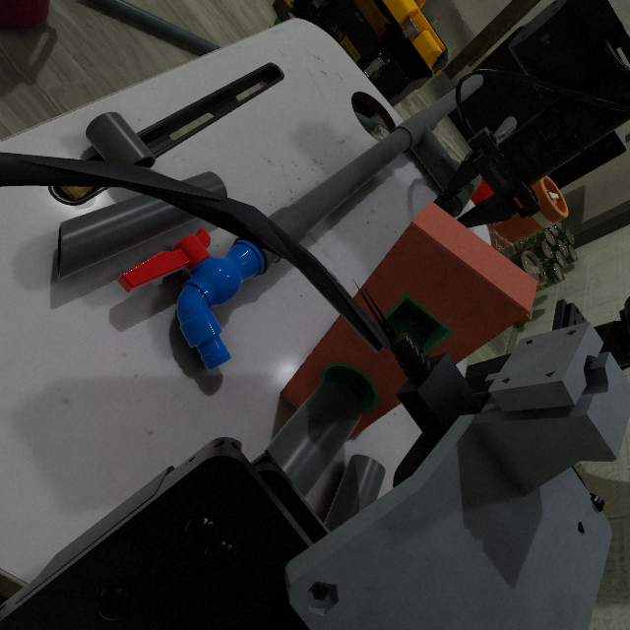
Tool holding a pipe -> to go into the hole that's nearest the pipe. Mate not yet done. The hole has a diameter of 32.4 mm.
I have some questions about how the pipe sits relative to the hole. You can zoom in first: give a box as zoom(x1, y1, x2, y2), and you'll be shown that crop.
zoom(290, 320, 490, 520)
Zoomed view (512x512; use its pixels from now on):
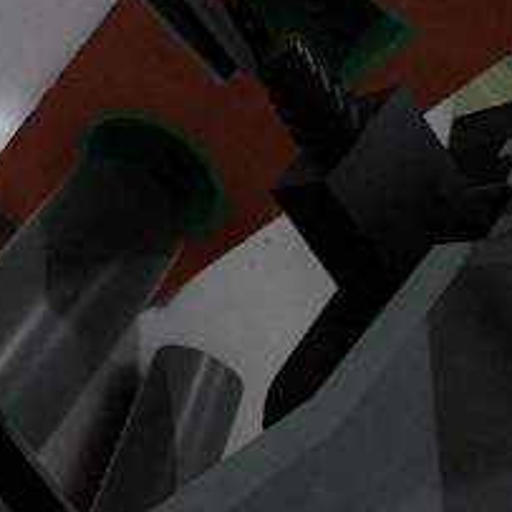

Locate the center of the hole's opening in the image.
[150, 173]

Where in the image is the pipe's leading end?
[125, 211]

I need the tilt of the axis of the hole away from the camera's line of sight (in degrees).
54°

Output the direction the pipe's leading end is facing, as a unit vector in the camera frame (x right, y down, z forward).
[0.52, -0.46, 0.72]

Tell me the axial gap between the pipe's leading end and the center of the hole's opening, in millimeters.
8.3 mm

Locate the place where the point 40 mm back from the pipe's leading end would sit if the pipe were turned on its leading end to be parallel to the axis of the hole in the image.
[31, 352]

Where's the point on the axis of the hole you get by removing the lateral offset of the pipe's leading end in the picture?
[133, 199]

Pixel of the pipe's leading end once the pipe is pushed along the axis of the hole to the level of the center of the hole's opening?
[142, 186]

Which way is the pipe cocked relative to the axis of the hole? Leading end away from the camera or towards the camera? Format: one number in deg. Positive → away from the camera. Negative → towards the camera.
+6

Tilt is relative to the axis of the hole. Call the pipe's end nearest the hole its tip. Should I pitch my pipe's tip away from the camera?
No.

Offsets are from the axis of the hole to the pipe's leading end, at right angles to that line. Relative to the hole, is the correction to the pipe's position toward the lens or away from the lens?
Toward the lens

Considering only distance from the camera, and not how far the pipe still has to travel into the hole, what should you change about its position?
Move it closer to the camera

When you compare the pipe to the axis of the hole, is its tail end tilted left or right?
Left

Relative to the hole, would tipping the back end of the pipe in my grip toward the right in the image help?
Yes

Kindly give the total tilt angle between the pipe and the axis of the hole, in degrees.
7°
